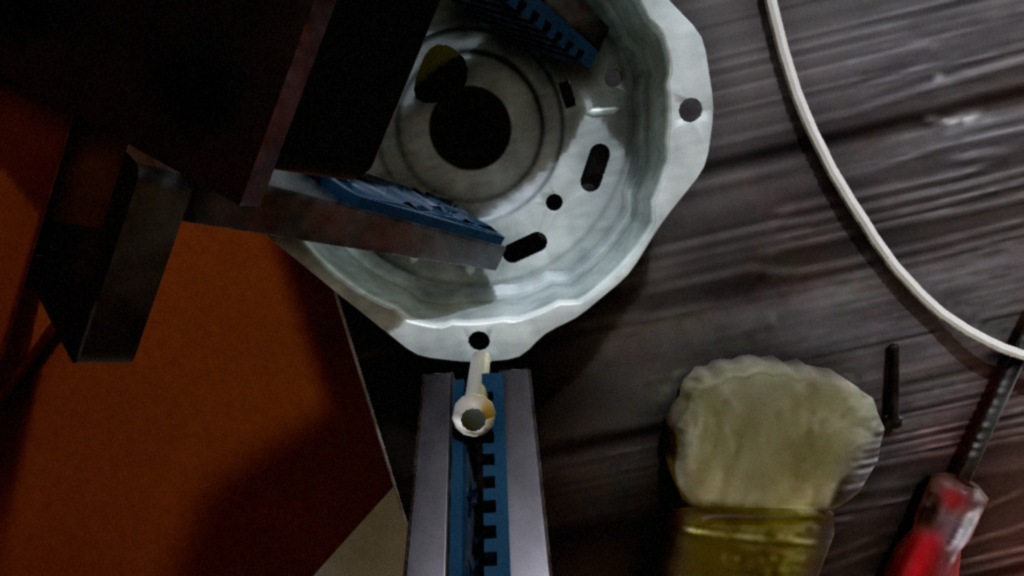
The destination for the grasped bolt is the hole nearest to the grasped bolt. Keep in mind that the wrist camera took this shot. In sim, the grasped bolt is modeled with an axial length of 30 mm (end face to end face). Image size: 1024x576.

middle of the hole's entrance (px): (479, 341)
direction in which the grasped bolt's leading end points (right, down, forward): [-0.01, -0.23, 0.97]
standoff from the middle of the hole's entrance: 2.0 mm
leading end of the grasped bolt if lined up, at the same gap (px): (478, 344)
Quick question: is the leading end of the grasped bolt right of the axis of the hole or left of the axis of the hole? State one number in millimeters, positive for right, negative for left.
1.0
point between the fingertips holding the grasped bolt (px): (481, 404)
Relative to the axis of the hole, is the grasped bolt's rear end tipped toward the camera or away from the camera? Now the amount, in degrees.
away, 1°
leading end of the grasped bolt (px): (480, 358)
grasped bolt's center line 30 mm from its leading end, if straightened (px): (472, 416)
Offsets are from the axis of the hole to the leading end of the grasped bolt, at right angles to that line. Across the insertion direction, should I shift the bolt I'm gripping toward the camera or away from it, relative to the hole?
I should shift it toward the camera.
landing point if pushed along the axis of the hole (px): (481, 355)
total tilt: 1°
